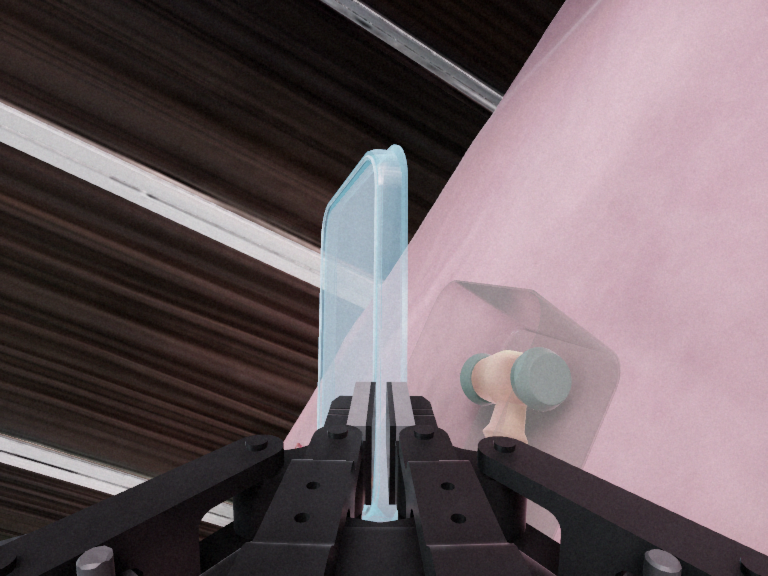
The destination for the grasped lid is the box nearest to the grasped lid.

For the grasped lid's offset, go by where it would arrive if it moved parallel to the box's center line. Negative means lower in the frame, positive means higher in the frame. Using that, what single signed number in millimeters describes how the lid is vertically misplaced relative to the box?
+24 mm
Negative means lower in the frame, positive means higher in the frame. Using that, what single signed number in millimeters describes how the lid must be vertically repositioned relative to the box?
-24 mm
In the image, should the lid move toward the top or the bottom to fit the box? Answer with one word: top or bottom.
bottom
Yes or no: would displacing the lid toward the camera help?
Yes
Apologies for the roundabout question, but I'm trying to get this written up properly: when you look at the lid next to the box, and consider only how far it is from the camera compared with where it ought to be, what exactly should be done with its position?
Move it closer to the camera
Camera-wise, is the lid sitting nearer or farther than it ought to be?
farther
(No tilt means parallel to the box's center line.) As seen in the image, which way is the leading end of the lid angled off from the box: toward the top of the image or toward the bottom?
top
